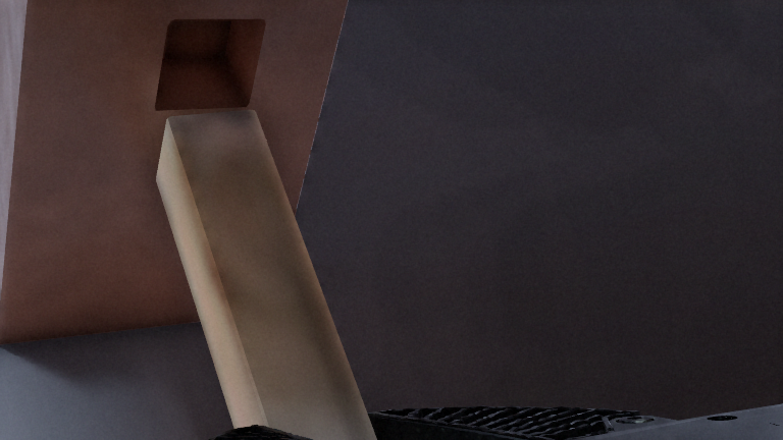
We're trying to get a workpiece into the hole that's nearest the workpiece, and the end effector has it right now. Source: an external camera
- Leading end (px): (204, 142)
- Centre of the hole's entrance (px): (210, 64)
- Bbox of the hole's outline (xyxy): [153, 16, 267, 112]
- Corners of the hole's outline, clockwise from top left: (168, 19), (267, 16), (248, 106), (153, 112)
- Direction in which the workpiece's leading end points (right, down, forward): [-0.31, -0.80, 0.51]
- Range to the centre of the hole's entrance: 29.1 cm
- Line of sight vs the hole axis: 41 degrees
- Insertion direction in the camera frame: [-0.36, -0.67, 0.65]
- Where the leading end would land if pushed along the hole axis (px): (197, 126)
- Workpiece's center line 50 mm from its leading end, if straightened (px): (288, 330)

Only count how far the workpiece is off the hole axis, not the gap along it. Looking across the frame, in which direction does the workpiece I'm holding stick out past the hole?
To the left.

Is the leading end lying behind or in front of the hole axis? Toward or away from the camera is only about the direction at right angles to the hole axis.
Behind

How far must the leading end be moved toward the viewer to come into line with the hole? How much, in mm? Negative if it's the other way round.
13

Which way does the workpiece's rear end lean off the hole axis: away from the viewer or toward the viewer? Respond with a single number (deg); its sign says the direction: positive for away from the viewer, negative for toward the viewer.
10

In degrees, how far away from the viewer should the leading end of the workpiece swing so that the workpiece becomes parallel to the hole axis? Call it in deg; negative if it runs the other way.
10

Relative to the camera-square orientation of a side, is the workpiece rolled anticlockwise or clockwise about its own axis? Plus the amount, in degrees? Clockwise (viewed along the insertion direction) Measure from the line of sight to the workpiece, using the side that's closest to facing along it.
Clockwise, 18 degrees

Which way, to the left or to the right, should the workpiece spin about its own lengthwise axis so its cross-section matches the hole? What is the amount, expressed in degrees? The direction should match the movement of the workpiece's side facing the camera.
Right, 4 degrees
